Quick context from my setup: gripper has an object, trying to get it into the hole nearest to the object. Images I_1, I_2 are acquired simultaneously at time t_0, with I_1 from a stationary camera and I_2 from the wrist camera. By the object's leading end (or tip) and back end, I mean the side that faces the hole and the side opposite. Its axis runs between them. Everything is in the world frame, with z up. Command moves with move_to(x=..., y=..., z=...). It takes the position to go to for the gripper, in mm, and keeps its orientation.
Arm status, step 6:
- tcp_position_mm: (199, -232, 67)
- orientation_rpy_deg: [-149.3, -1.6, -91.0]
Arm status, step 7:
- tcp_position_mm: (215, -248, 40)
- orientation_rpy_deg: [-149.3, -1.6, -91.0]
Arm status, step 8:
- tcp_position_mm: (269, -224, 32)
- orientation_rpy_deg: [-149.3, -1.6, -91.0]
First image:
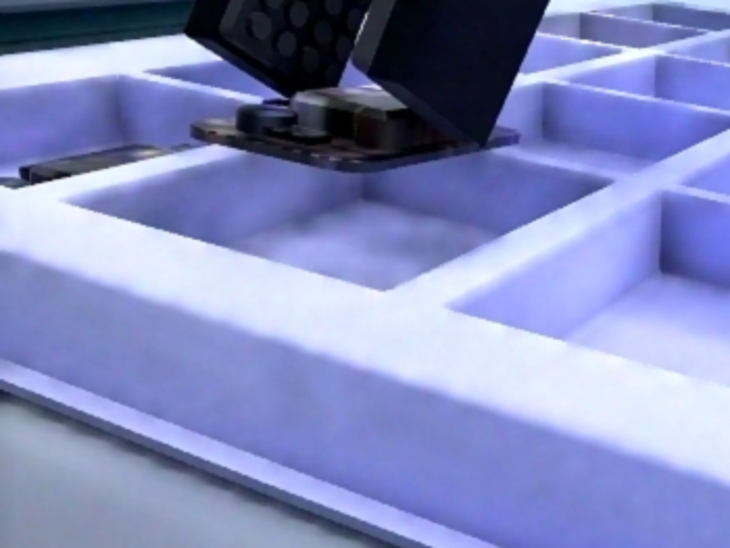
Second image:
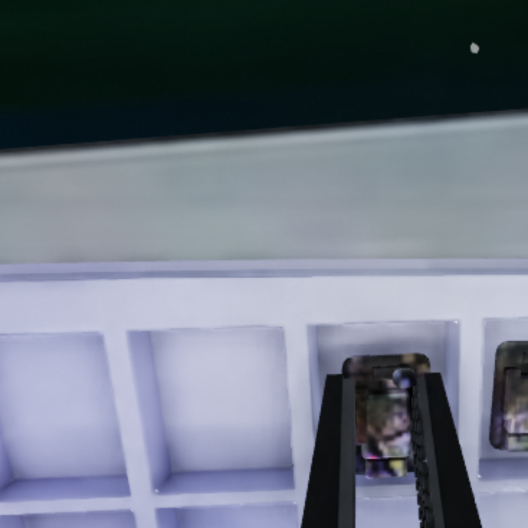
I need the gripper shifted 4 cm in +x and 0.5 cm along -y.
move_to(x=309, y=-229, z=32)
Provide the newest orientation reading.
[-149.3, -1.6, -91.0]
